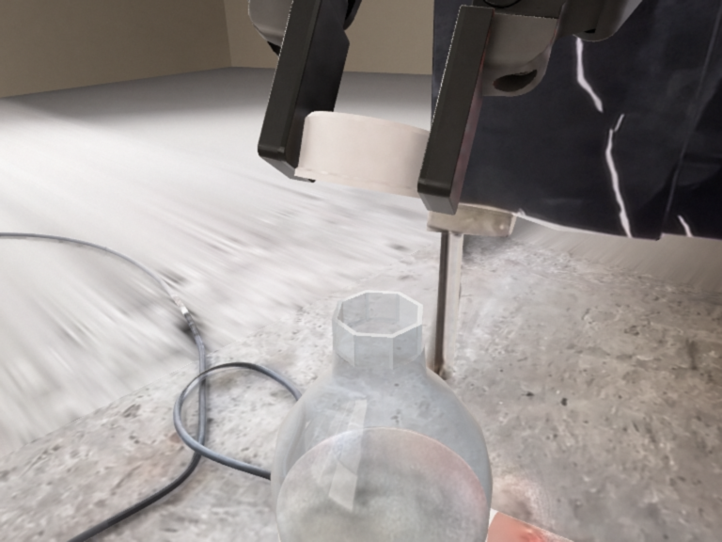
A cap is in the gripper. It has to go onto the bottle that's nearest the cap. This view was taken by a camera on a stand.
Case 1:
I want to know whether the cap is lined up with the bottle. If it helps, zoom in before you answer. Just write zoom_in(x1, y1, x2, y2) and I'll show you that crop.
zoom_in(240, 0, 640, 400)
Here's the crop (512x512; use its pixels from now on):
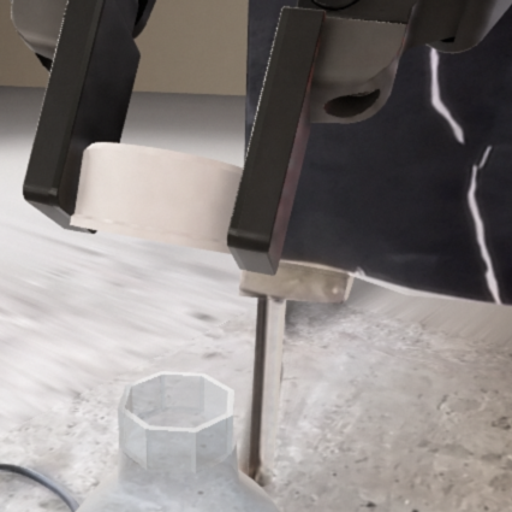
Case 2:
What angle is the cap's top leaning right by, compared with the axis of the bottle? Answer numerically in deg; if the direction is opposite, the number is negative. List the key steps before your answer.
Leading end at (158, 240)
10 mm back along its center line: (168, 183)
If it were straight, that would be at (157, 184)
The difference has a component of 10.7 px right
At about 5.72 px/mm, that's 10.7 / 5.72 = 1.9 mm
Its top leans asin(1.9 / 10) = 11° that way, so its leading end points left
=> 11
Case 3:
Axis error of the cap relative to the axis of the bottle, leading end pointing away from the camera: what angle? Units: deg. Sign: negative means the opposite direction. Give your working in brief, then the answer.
If it were straight, the cap would be seen about 73° from end-on
It's seen about 89° from end-on
Its top leans 89 - 73 = 16° away from the camera, so its leading end points toward the camera
=> -16
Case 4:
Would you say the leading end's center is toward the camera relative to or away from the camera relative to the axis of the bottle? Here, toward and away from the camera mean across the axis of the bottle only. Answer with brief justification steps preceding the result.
Leading end at (158, 240), bottle at (177, 399)
Gap along the axis ≈ 38.3 mm
Pushed straight on, it lands at (161, 420)
Its miss has a component of 21.6 px toward the camera
Scale that way ≈ 2.53 px/mm
Offset = 21.6 / 2.53 = 8.5 mm
=> Toward
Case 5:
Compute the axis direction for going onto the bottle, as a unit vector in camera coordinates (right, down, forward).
[0.02, 0.89, 0.45]
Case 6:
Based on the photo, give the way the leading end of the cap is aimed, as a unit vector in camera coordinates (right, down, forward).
[-0.17, 0.97, 0.17]
